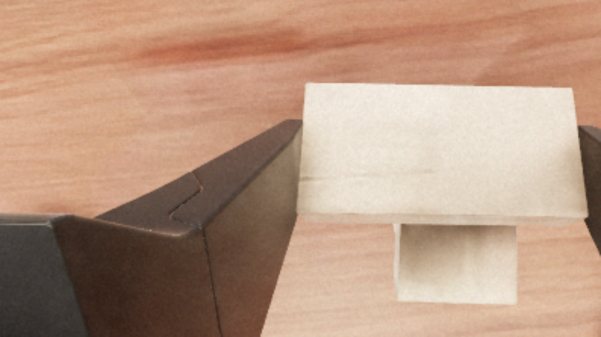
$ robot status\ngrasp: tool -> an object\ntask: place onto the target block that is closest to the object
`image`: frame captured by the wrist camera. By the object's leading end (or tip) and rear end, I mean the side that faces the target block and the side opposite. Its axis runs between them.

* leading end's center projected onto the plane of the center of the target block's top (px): [432, 163]
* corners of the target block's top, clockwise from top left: [398, 181], [517, 184], [519, 306], [396, 304]
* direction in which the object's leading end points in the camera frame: [-0.02, 0.34, 0.94]
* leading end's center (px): [434, 163]
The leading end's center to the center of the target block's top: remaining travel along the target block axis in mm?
Unclear from nearly end-on: about 3 to 16 mm. A side view would help.
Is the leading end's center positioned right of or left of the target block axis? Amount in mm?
left, 6 mm
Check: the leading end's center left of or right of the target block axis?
left
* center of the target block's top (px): [458, 243]
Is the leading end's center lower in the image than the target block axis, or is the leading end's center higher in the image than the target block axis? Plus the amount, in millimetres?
higher, 20 mm
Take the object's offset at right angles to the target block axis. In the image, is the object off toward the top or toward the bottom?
Top
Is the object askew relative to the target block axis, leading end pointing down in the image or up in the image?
down
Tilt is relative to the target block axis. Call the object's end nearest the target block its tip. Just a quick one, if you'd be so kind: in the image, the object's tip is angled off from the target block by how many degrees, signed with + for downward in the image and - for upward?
+13°
